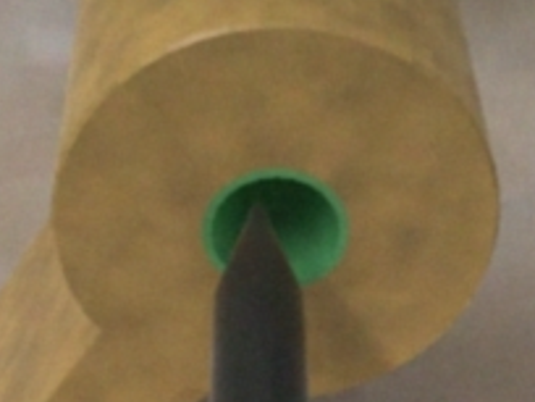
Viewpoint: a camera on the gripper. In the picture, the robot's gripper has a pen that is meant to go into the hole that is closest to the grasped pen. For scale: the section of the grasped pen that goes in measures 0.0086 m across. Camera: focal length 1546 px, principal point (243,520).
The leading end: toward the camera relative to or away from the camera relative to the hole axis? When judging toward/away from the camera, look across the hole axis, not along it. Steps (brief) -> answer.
Leading end at (257,202), hole at (275,232)
Gap along the axis ≈ 2.8 mm
Pushed straight in, it lands at (257,186)
Its miss has a component of 46.5 px toward the camera
Scale that way ≈ 8.35 px/mm
Offset = 46.5 / 8.35 = 5.6 mm
So: toward
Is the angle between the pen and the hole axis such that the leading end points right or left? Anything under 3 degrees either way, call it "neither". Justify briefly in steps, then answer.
Leading end at (257,202)
20 mm back along its center line: (258,329)
If it were straight, that would be at (260,328)
The difference has a component of 2.1 px left
At about 11.12 px/mm, that's 2.1 / 11.12 = 0.2 mm
Its tail end leans asin(0.2 / 20) = 1° that way, so its leading end points right
So: neither
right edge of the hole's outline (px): (340,230)
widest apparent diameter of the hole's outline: 129 px
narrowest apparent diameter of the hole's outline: 108 px
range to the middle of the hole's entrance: 16.2 cm
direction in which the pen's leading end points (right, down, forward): [0.00, -0.71, 0.70]
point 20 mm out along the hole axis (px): (280,356)
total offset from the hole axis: 5.8 mm
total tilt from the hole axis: 1 degree
